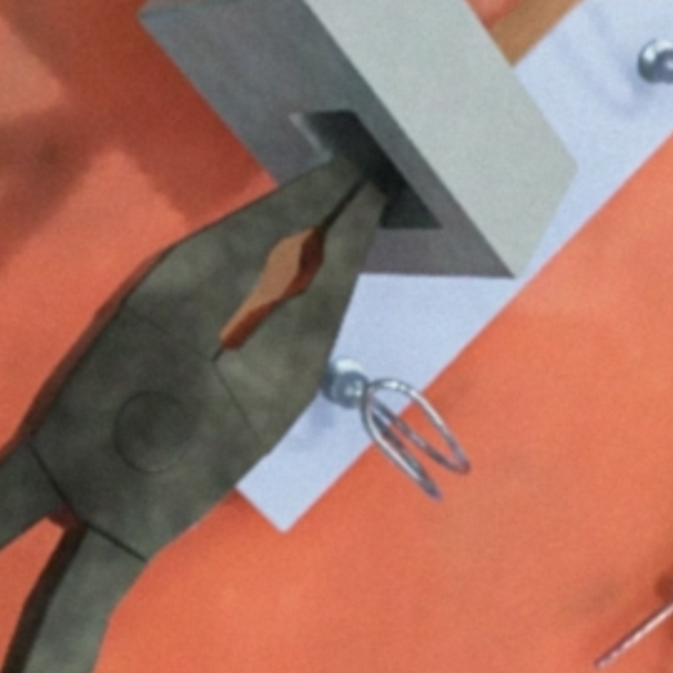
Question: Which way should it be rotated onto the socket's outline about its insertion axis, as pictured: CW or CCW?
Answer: CW

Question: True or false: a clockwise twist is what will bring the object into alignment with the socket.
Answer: True

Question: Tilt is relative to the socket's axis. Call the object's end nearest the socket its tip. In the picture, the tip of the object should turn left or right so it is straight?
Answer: left

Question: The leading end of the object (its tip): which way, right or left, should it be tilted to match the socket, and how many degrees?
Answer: Left, 8°

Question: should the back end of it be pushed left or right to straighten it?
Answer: right
